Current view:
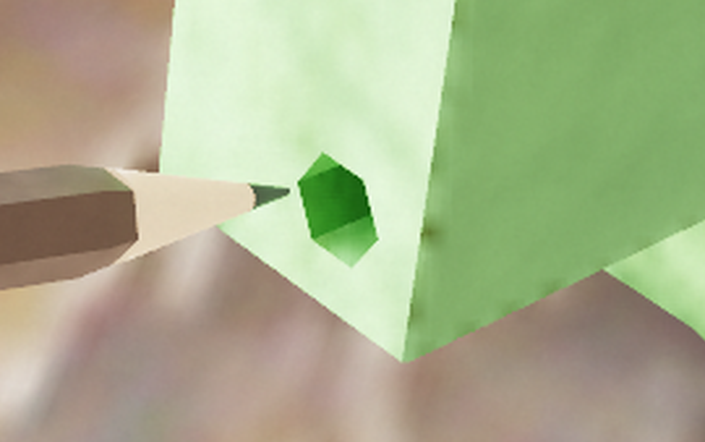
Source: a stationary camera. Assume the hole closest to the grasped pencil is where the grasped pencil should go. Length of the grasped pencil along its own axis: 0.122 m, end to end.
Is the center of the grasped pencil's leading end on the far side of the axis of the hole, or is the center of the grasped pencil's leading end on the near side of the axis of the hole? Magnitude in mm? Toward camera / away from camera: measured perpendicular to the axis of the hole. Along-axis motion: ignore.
0.0 mm
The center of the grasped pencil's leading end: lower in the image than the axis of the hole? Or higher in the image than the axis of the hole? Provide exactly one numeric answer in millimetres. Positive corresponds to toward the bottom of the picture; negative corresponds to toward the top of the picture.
-2.5
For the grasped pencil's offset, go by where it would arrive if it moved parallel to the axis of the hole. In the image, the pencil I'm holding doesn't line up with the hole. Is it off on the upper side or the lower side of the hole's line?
upper
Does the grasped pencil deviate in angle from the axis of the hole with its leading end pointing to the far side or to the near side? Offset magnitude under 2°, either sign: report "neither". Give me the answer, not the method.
far side
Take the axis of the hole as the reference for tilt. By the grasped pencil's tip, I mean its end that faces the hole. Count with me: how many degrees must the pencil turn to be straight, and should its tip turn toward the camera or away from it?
8.6 degrees, toward the camera.
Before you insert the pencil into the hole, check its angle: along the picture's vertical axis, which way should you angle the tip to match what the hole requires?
Up
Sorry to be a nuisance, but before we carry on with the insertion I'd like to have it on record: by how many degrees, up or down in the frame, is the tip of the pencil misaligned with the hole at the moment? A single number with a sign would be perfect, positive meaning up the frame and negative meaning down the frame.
-10.3°
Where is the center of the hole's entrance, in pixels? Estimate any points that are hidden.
(337, 210)
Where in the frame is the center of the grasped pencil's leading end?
(286, 191)
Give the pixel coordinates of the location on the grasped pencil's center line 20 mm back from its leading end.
(60, 223)
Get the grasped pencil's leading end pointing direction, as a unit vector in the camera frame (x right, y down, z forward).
[0.71, -0.05, 0.70]
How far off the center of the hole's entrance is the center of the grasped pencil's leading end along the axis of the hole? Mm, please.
3.3 mm
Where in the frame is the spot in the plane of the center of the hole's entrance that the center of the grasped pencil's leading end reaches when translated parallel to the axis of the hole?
(322, 176)
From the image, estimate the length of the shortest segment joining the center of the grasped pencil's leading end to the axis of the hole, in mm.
2.5 mm
